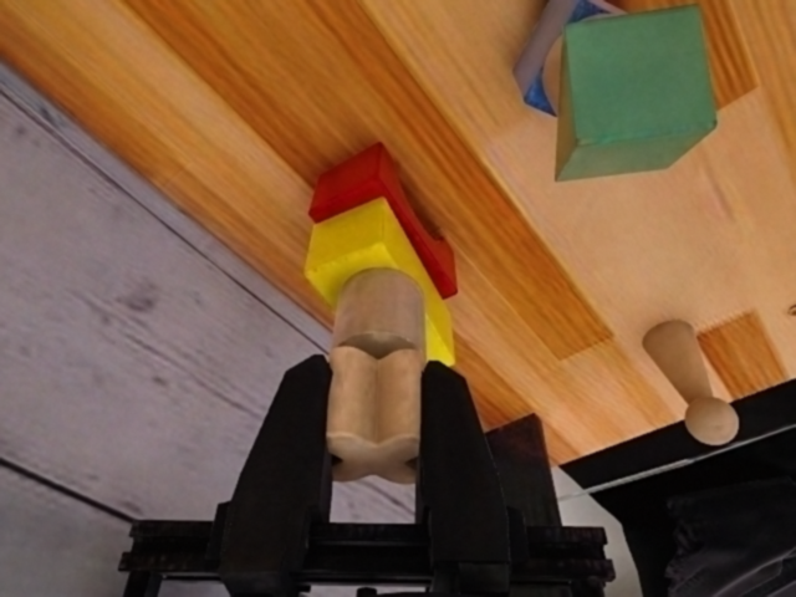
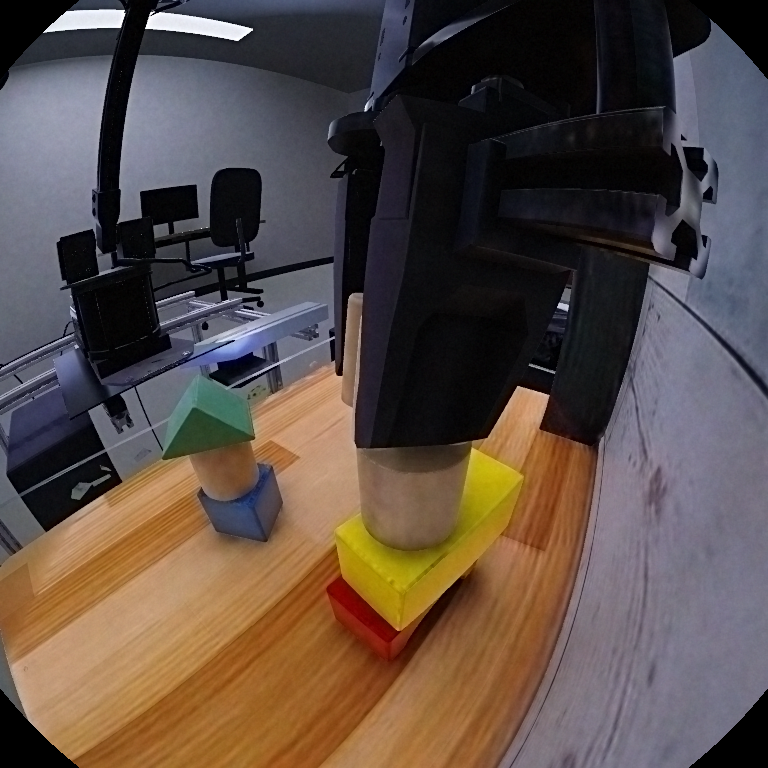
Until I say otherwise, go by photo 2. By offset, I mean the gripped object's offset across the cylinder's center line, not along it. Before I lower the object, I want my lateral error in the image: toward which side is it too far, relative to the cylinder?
The left.
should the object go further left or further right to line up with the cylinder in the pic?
further right
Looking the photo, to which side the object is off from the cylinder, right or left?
Left
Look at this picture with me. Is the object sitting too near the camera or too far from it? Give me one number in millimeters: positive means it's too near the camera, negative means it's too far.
+1 mm
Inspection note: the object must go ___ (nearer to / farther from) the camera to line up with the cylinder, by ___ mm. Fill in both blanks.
Farther from, 1 mm
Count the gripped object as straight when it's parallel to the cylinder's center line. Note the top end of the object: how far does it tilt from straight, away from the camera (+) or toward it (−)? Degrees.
3°
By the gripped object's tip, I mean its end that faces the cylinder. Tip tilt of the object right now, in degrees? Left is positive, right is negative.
+7°
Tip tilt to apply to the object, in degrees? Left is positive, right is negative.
-7°
